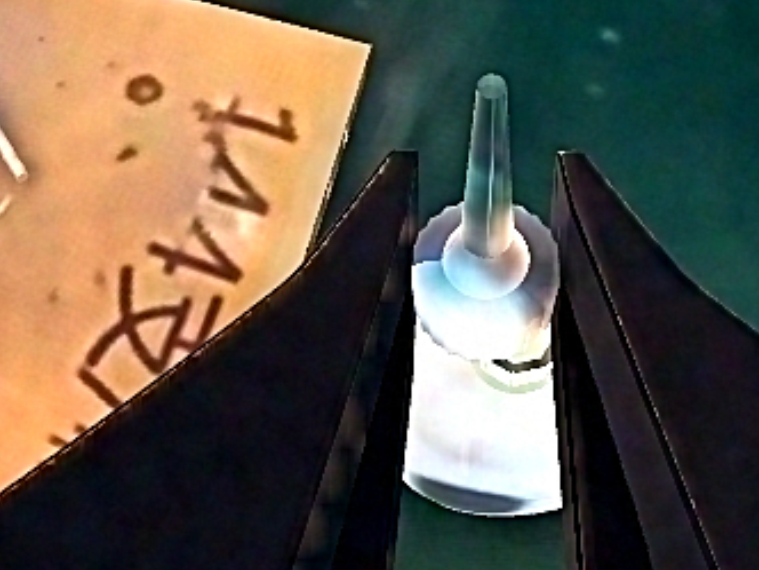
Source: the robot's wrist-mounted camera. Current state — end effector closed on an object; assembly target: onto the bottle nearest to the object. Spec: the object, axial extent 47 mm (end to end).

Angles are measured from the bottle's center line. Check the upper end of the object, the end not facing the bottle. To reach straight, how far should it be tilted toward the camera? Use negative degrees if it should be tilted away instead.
2°

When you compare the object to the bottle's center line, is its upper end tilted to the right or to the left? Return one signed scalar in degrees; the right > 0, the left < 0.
0

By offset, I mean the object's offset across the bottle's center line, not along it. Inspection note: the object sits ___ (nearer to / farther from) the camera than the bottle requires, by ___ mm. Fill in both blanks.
Nearer to, 3.5 mm

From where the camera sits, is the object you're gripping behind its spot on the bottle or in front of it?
In front
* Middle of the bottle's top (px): [519, 331]
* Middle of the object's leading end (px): [484, 295]
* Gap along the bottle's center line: 26.0 mm
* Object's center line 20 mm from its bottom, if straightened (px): [485, 232]
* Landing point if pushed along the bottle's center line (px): [483, 353]
